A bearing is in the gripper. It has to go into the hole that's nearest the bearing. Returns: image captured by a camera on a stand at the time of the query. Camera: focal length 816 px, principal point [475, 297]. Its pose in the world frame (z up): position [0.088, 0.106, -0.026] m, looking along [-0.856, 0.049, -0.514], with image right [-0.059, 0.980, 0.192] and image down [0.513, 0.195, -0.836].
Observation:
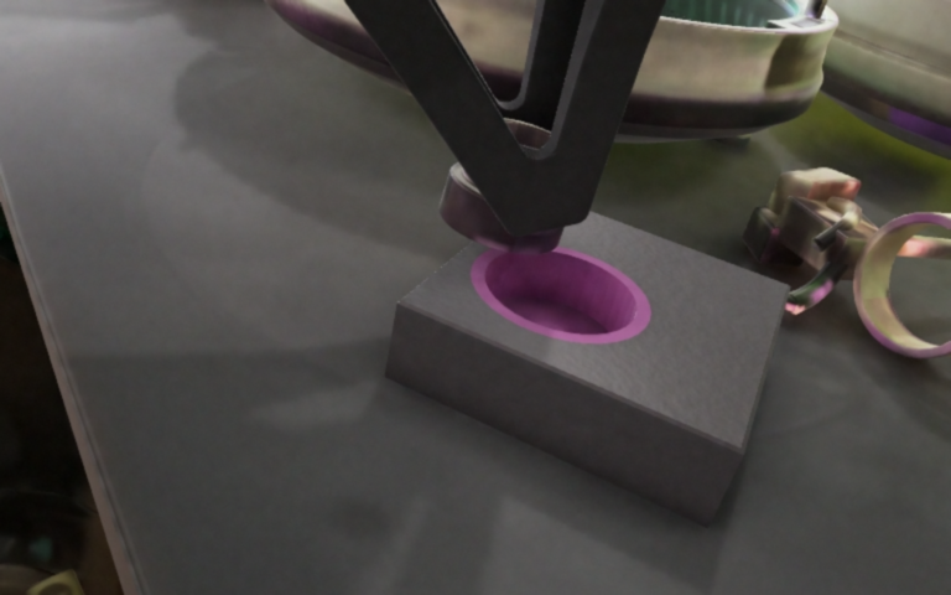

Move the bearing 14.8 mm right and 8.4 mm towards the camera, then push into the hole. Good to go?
Not yet. Swing the bearing's back end 4.1° left and 4.9° towards the camera, pivoting on its leading end. Then make that move, and push it straight in.
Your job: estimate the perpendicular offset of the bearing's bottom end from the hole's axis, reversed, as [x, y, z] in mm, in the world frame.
[10.1, 13.8, 0.0]
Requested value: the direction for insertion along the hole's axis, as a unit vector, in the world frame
[0.00, 0.00, -1.00]
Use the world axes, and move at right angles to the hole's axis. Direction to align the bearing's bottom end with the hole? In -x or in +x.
+x
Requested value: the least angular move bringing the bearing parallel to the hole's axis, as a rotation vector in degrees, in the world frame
[5, 4, 0]
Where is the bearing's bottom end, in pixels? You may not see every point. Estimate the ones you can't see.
[498, 226]
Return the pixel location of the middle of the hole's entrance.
[561, 288]
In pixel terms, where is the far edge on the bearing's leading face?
[505, 206]
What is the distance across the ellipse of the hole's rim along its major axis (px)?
156 px
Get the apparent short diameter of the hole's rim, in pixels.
75 px
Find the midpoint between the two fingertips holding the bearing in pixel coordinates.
[534, 199]
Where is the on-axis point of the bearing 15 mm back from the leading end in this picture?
[521, 155]
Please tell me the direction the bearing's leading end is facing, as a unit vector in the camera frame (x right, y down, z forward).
[-0.27, 0.85, 0.44]
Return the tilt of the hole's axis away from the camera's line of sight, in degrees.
61.1°
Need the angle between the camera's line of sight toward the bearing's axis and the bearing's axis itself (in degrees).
69.0°
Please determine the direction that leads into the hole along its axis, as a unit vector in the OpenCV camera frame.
[-0.19, 0.84, 0.51]
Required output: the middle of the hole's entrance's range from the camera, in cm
15.7 cm
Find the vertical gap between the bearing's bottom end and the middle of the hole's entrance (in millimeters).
5.4 mm
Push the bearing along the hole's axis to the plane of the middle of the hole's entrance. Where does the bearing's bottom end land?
[492, 250]
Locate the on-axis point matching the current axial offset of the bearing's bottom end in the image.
[568, 264]
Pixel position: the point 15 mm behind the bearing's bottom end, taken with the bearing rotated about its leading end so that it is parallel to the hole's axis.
[514, 156]
